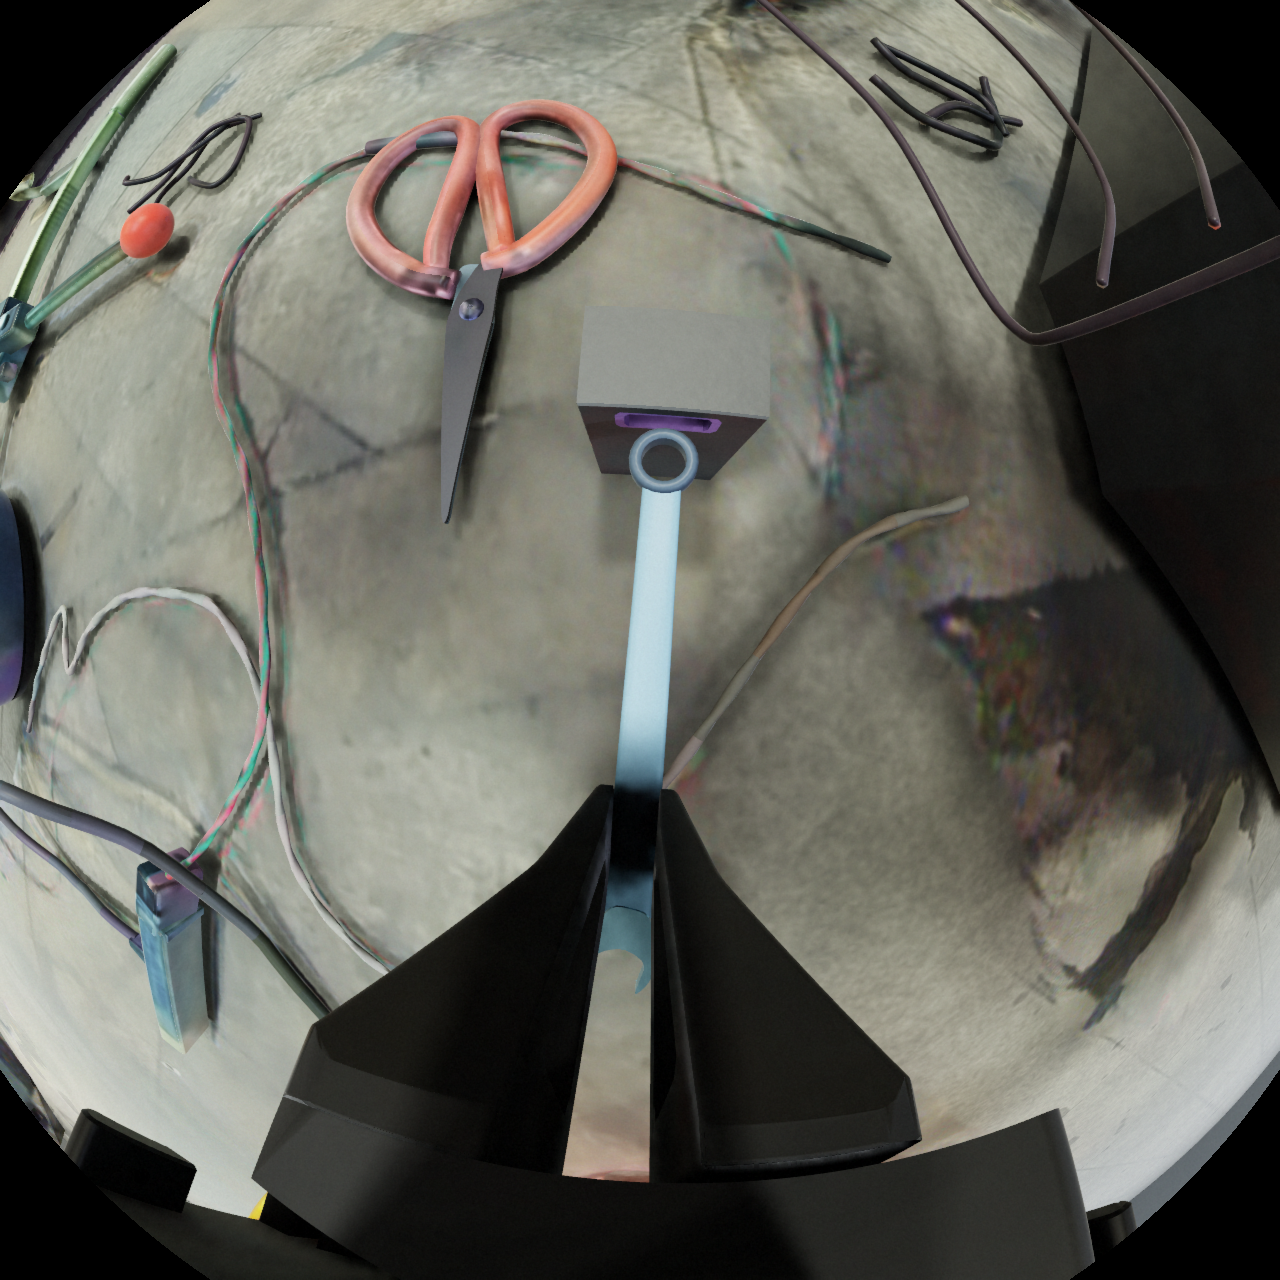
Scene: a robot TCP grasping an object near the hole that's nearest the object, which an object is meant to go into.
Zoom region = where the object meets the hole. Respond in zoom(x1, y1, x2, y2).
zoom(490, 350, 810, 670)
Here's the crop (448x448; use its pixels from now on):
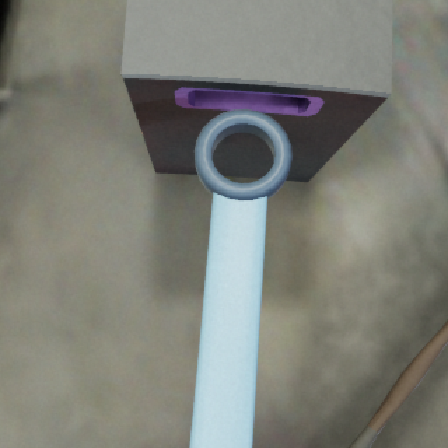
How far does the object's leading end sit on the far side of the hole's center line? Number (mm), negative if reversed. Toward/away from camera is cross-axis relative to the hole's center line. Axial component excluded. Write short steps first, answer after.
Leading end at (246, 112), hole at (248, 101)
Gap along the axis ≈ 3.2 mm
Pushed straight in, it lands at (247, 92)
Its miss has a component of 9.9 px towards the camera
Scale that way ≈ 1.79 px/mm
Offset = 9.9 / 1.79 = 5.5 mm
Answer: -5.5
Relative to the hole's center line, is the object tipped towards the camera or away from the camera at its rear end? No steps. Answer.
towards
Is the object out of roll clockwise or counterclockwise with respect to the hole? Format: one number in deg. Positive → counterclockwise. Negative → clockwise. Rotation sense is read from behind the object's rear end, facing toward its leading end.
3
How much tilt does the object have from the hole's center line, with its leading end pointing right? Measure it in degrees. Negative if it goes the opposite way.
1
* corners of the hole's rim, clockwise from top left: (187, 89), (312, 98), (303, 114), (188, 106)
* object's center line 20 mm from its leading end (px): (236, 245)
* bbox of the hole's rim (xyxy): [187, 89, 312, 114]
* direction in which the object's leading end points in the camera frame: [0.08, -1.00, -0.04]
